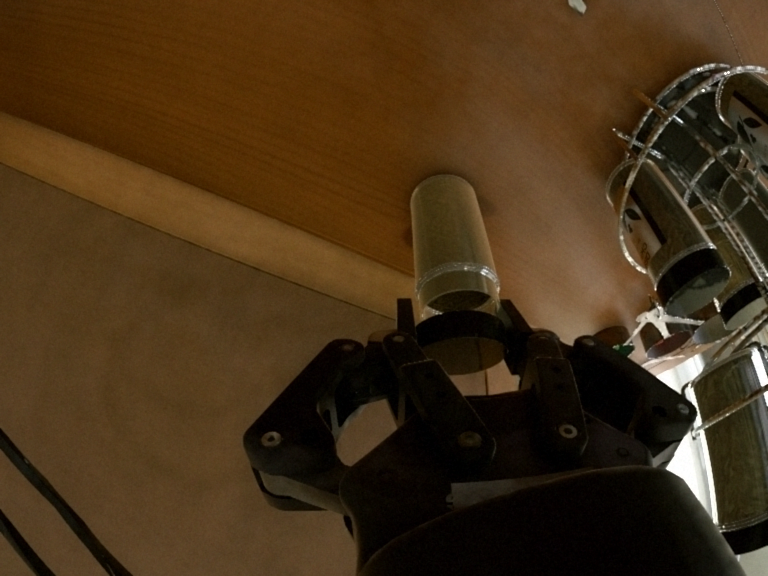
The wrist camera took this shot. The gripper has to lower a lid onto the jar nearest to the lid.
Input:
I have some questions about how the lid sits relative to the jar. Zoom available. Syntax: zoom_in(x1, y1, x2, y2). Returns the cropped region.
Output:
zoom_in(380, 230, 560, 410)
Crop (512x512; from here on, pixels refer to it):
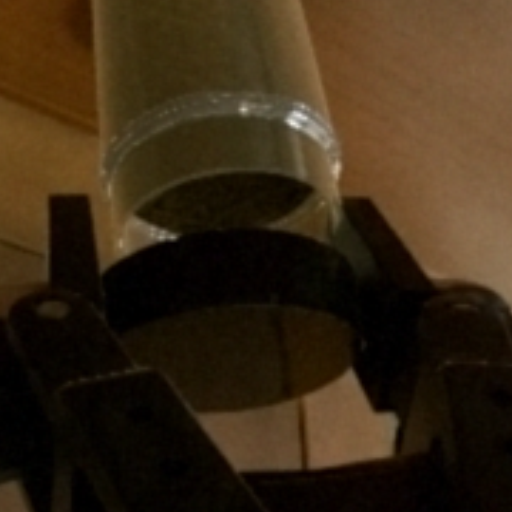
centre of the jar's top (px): (229, 237)
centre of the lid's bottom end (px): (221, 298)
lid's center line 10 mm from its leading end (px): (226, 352)
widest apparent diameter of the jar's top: 231 px
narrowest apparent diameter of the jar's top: 126 px
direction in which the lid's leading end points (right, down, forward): [0.02, -0.81, 0.58]
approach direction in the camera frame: [0.02, -0.79, 0.61]
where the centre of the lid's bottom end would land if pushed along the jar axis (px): (215, 240)
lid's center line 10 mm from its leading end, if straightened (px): (227, 351)
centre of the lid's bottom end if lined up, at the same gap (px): (236, 295)
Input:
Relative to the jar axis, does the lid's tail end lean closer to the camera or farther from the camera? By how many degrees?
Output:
2° farther
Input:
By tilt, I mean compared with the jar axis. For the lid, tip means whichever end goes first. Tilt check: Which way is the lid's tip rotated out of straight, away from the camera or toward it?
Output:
The tip is rotated 2° toward the camera.
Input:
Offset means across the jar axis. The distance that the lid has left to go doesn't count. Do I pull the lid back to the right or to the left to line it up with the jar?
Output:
right
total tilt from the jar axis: 2°
